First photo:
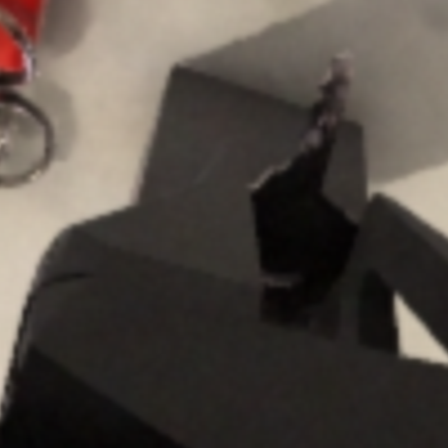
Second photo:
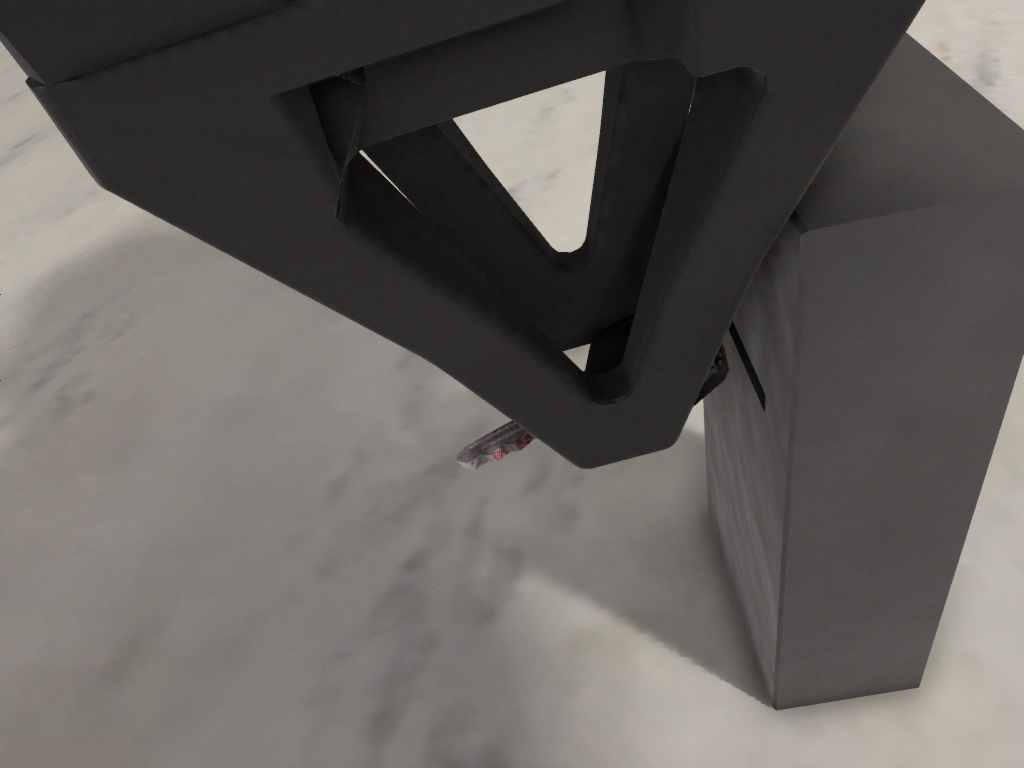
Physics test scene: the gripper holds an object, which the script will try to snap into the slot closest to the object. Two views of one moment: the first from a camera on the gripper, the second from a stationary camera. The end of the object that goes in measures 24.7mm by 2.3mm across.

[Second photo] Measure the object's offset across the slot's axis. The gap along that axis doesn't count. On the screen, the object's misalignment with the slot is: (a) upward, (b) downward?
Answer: (a) upward
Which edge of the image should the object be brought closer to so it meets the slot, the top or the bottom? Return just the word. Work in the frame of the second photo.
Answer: bottom
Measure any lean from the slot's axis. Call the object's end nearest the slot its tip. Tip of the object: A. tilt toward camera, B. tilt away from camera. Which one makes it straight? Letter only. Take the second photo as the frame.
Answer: B
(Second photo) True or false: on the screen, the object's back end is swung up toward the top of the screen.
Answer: False
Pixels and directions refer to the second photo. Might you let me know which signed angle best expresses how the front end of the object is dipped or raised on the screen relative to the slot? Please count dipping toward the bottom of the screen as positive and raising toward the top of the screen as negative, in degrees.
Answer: -16°
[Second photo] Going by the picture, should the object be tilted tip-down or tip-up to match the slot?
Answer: tip-down
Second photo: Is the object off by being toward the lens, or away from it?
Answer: Away from the lens, 2 mm.
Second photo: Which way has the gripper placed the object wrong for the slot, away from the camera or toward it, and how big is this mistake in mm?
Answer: Away from the camera, 2 mm.
